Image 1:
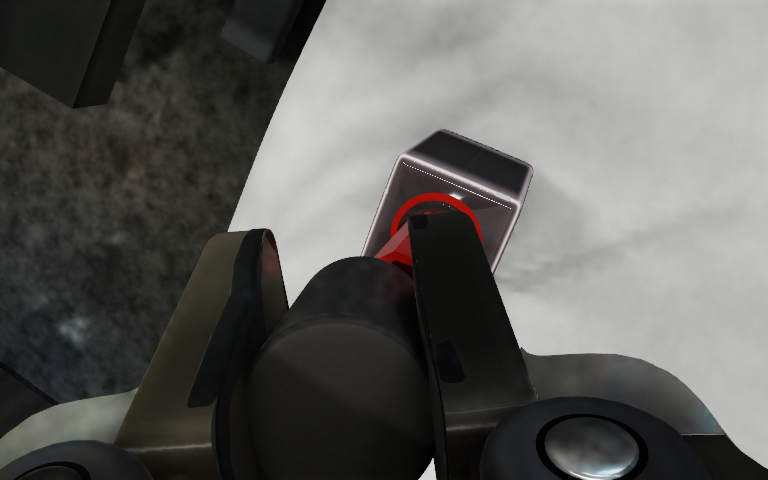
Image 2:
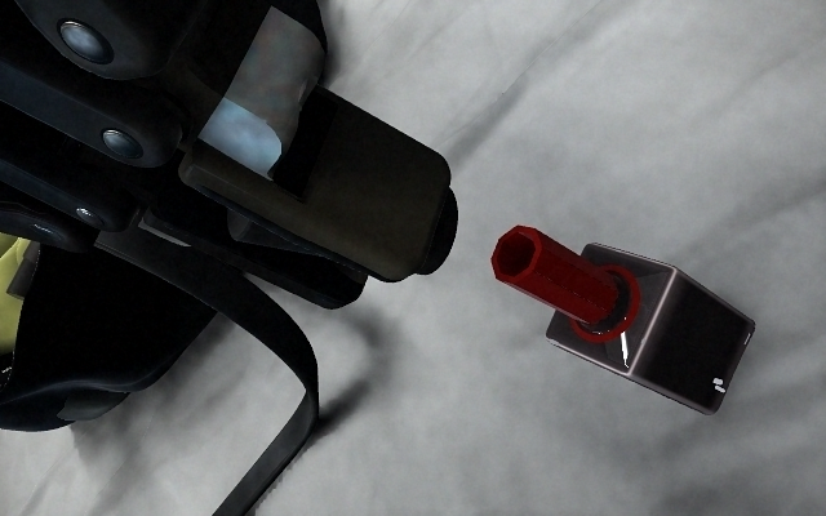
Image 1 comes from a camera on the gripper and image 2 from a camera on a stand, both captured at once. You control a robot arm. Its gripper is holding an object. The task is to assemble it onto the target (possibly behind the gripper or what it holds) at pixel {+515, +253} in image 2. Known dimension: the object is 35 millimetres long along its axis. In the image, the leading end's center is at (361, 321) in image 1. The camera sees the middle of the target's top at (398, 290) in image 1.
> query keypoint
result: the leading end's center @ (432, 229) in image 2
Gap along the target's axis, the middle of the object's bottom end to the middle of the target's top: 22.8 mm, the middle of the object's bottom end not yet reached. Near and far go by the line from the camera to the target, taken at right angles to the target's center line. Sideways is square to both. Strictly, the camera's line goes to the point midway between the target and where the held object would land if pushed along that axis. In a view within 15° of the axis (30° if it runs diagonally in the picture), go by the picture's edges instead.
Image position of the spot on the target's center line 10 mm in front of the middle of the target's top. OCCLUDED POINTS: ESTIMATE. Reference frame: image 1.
(383, 312)
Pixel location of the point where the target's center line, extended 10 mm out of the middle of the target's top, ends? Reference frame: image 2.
(483, 235)
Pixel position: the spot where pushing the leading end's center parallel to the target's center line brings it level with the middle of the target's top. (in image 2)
(511, 271)
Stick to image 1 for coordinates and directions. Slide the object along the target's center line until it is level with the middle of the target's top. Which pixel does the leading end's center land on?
(399, 268)
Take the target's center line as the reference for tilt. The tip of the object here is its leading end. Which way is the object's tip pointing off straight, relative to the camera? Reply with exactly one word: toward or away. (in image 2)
toward
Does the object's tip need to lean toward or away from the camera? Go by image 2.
It needs to lean away from the camera.
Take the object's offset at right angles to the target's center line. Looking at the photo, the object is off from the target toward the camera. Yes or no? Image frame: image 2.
Yes
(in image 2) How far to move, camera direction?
1.4 mm away from the camera.
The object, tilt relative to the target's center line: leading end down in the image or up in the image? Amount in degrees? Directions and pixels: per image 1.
down, 8.8°
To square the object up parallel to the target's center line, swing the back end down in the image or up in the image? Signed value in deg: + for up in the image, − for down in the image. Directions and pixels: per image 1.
-8.8
